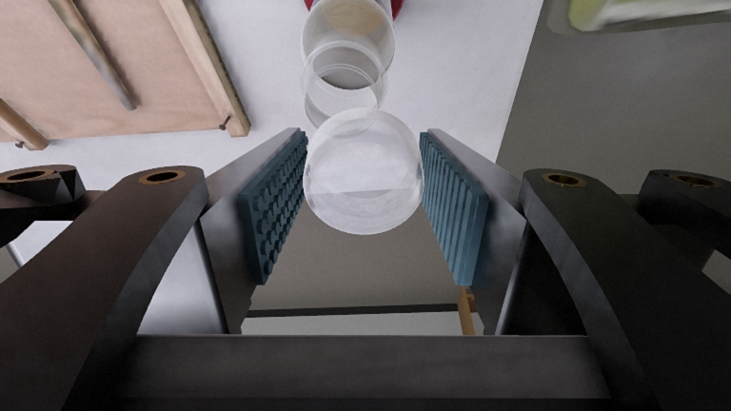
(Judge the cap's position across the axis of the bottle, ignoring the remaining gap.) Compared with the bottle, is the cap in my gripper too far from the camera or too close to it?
It's too far from the camera.
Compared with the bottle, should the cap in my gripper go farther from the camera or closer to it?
It should go closer to the camera.
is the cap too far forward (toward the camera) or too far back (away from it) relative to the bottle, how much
too far back, 2 mm
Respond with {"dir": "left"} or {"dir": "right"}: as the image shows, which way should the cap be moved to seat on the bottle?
{"dir": "left"}
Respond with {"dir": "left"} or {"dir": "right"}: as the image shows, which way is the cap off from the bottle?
{"dir": "right"}
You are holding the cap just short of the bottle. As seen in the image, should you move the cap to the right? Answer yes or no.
No
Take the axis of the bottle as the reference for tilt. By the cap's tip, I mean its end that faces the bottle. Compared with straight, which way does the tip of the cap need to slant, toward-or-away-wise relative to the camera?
Toward the camera
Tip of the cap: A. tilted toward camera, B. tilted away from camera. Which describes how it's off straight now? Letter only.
B
